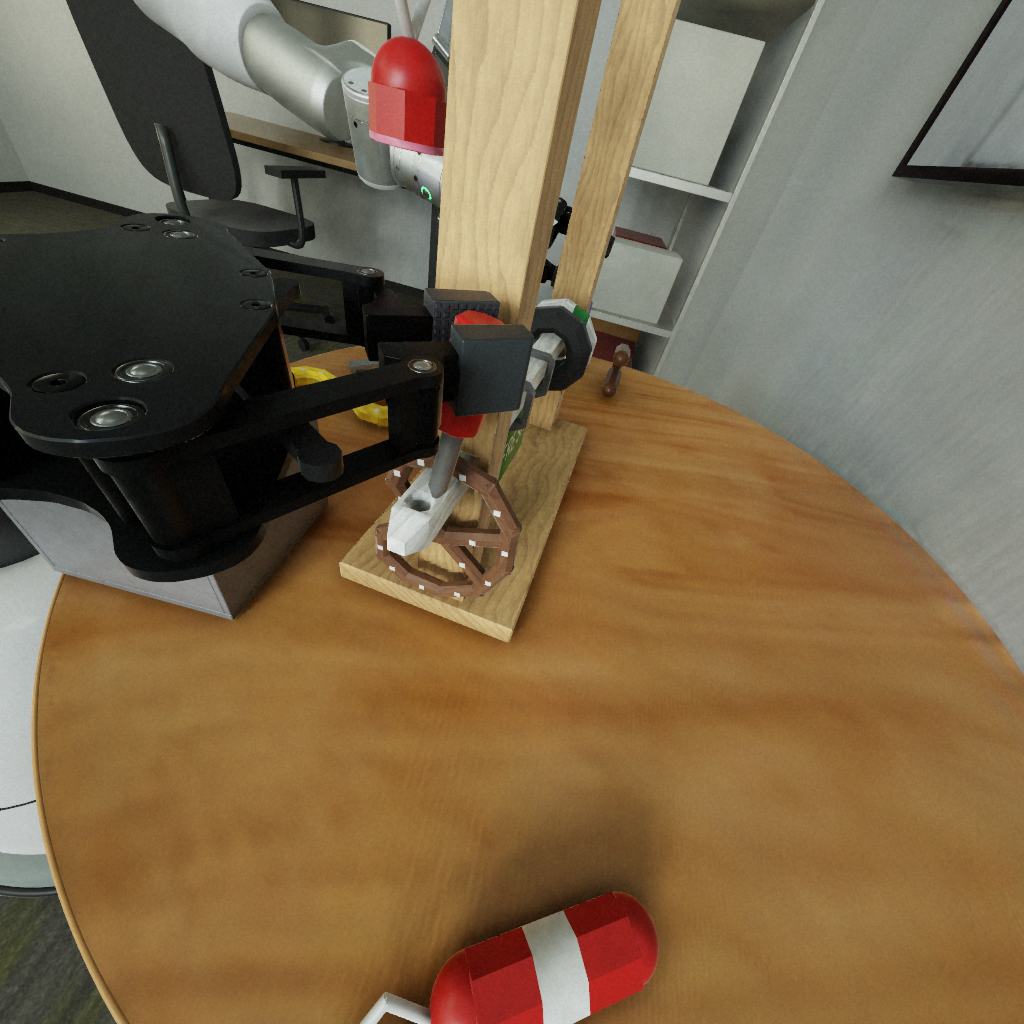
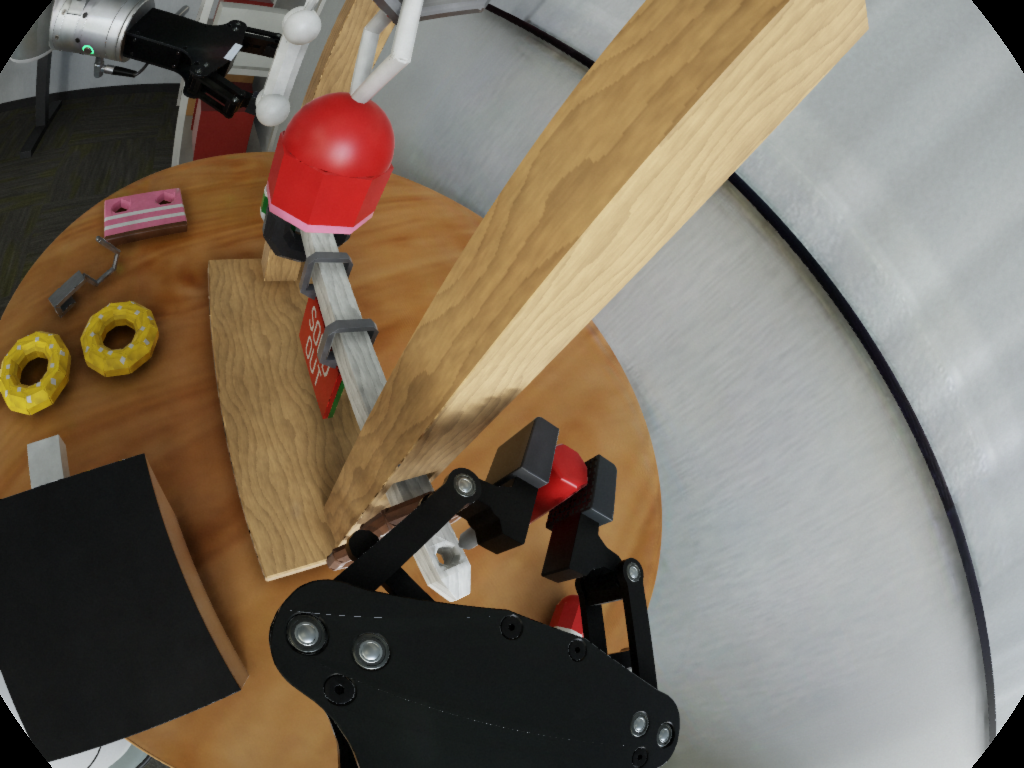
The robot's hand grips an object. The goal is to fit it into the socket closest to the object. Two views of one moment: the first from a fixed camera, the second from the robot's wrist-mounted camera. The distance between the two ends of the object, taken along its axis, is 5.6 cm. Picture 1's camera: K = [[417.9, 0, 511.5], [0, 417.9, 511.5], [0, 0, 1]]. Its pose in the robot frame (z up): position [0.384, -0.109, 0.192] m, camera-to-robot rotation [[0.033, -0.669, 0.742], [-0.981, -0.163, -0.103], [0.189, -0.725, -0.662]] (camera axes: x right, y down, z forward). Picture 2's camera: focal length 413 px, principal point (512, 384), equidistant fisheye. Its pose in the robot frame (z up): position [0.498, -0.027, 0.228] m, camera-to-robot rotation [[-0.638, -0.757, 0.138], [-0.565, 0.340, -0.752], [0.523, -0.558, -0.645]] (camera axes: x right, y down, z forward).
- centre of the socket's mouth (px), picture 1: (420, 501)
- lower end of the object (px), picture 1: (435, 496)
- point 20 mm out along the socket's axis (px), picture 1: (423, 450)
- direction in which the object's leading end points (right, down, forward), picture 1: [-0.32, 0.71, 0.62]
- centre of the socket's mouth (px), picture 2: (447, 554)
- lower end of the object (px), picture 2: (461, 545)
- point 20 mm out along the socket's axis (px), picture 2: (473, 539)
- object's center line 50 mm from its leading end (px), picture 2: (556, 475)
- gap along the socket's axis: 3.5 mm
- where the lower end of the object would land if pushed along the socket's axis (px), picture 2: (457, 547)
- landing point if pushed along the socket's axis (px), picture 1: (434, 504)
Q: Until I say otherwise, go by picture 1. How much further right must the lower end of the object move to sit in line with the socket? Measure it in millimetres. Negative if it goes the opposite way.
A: -4.5
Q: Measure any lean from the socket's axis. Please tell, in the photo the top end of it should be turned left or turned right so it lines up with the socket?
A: left
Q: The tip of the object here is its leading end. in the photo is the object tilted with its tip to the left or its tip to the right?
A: left
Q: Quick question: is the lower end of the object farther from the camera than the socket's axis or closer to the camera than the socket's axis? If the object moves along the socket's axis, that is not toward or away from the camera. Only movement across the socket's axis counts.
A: closer
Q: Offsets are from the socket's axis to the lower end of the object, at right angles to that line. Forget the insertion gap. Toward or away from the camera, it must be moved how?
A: Away from the camera
